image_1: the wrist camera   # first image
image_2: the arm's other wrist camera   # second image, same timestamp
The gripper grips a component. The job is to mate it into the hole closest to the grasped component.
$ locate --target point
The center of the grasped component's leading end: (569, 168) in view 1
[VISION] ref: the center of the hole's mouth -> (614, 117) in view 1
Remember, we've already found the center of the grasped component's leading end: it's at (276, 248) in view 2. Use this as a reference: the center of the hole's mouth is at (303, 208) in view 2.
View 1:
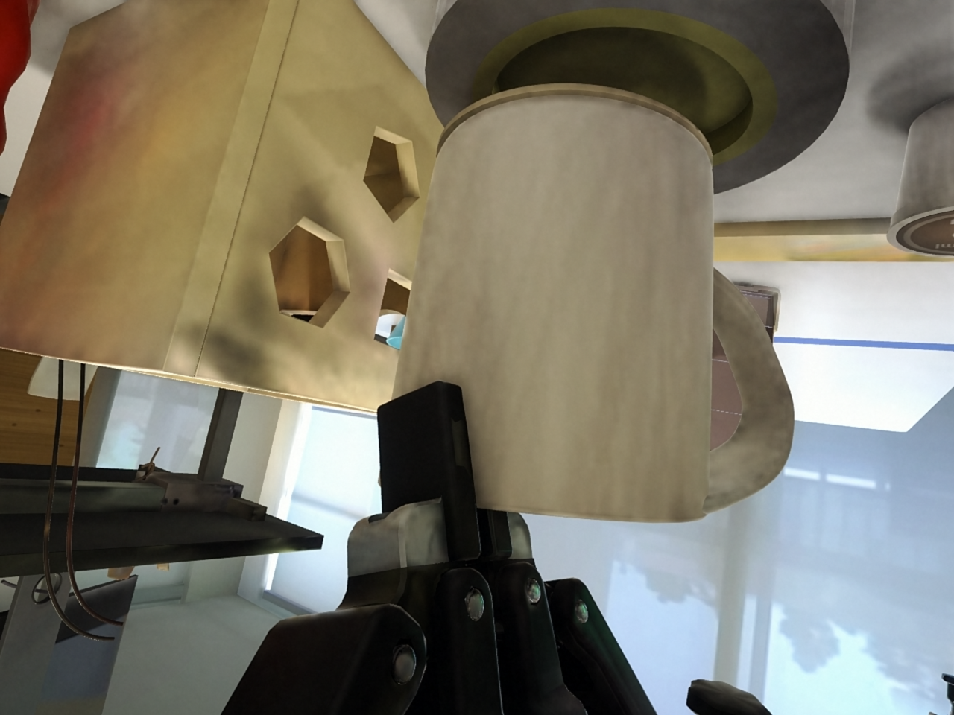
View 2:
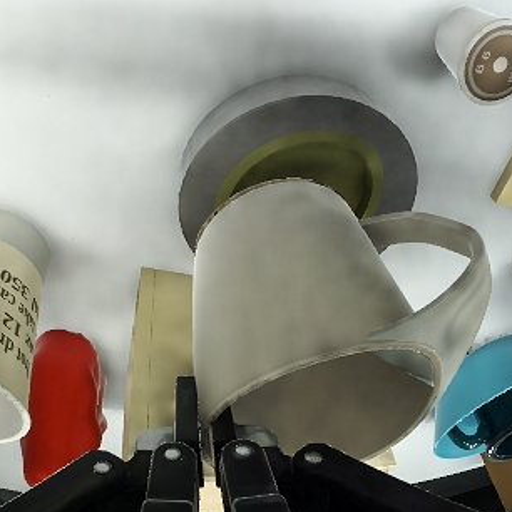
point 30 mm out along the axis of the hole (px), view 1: (602, 197)
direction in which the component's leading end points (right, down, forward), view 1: [0.13, -0.97, 0.19]
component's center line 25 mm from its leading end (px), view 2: (285, 282)
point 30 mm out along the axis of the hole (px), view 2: (315, 245)
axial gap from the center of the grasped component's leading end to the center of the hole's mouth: 29.0 mm
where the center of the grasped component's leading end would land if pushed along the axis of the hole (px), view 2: (268, 212)
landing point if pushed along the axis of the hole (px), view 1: (583, 85)

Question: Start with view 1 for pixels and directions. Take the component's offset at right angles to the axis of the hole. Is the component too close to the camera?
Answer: Yes.

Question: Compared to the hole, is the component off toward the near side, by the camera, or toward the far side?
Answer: Toward the near side, 15.0 mm.

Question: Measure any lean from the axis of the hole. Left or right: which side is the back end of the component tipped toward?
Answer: Right

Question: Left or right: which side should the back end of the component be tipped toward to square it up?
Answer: Left

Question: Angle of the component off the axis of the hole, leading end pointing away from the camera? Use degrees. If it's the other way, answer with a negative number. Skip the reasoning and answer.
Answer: 2

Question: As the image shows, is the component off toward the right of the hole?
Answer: No

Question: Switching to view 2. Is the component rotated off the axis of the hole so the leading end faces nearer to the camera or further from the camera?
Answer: further

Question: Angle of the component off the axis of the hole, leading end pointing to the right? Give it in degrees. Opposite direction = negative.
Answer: -1

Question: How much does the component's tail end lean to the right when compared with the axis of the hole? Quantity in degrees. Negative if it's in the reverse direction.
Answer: 1
